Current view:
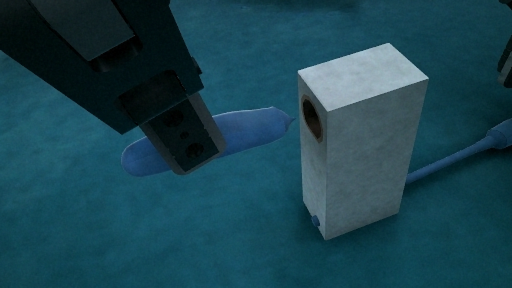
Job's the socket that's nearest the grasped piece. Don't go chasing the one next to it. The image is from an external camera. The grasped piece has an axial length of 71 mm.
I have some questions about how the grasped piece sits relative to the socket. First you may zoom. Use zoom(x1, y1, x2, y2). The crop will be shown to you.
zoom(190, 10, 370, 190)
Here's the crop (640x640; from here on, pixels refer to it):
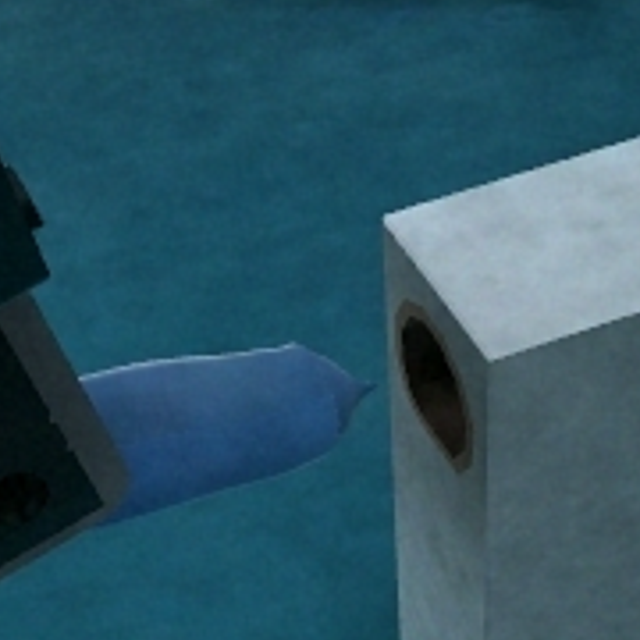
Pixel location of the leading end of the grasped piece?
(379, 384)
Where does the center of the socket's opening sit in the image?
(432, 388)
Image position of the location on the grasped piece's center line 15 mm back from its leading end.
(258, 413)
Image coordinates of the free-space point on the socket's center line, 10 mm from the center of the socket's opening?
(355, 414)
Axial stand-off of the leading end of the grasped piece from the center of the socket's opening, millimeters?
7 mm
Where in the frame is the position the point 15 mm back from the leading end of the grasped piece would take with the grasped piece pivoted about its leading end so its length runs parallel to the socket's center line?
(258, 423)
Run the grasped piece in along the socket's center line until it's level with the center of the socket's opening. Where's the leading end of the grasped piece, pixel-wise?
(435, 366)
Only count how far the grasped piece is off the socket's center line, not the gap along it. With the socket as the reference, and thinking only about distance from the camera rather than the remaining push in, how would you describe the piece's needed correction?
Further from the camera
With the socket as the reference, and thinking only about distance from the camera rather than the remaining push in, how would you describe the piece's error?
Closer to the camera than the target
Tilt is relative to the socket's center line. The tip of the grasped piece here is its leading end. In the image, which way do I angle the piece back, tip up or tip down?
Tip up
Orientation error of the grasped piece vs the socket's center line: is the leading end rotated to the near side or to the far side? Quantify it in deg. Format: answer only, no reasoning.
5 degrees to the far side
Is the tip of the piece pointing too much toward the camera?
No
